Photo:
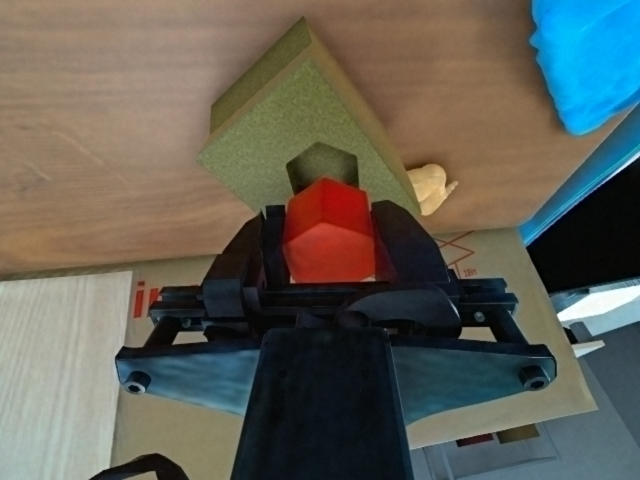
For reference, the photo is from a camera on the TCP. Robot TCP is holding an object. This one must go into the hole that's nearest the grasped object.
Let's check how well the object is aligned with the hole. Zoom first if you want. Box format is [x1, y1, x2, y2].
[220, 70, 420, 270]
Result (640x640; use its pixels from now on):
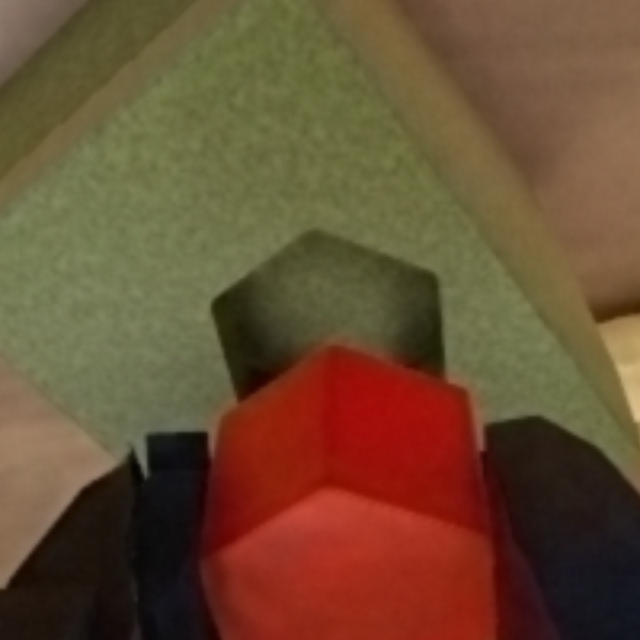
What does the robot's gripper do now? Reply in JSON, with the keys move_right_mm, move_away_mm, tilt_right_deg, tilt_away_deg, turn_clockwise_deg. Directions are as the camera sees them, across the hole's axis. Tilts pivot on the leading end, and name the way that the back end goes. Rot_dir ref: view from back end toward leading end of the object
{"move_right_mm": -3.0, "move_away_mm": -1.8, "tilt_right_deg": 0, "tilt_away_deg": -1, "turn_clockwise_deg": 0}
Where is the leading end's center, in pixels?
[351, 460]
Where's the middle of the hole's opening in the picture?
[331, 345]
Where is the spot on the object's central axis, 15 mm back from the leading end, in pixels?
[351, 540]
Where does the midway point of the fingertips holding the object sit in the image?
[352, 513]
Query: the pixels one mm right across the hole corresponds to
7.0
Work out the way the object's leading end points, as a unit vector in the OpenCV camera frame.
[0.02, -0.68, 0.74]
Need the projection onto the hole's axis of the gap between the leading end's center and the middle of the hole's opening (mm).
24
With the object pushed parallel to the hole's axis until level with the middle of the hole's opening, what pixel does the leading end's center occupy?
[352, 356]
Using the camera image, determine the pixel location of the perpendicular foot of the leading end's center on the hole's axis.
[328, 448]
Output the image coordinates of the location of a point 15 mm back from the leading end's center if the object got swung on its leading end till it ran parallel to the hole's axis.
[351, 538]
